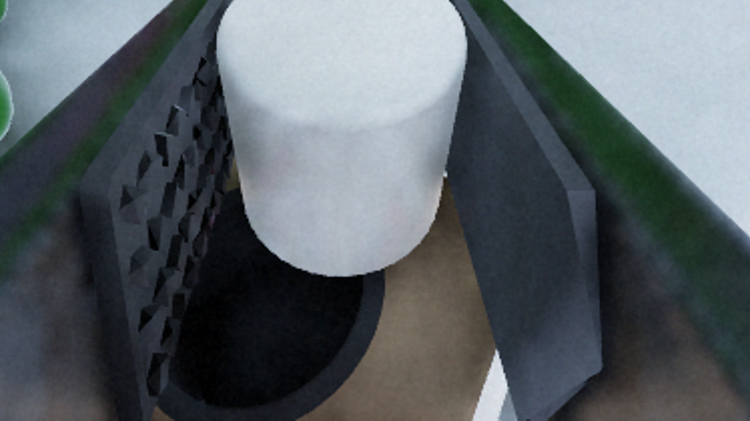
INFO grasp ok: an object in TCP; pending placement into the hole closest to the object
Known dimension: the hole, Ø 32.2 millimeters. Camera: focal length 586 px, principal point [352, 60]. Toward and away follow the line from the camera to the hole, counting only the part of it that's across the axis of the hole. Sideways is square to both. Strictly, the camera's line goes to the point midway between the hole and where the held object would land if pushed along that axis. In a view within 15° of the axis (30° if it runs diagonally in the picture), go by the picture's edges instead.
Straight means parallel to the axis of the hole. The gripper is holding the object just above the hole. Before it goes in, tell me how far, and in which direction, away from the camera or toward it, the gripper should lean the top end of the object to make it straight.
6 degrees, away from the camera
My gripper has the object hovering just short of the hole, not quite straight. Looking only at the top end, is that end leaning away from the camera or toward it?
Toward the camera.
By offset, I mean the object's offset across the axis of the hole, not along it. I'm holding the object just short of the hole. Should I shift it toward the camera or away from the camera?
I should shift it toward the camera.
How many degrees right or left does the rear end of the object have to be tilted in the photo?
9° left.
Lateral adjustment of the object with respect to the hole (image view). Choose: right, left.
Left
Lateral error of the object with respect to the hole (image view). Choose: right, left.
Right
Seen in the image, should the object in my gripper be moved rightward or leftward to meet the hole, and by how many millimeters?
Leftward, 17.9 mm
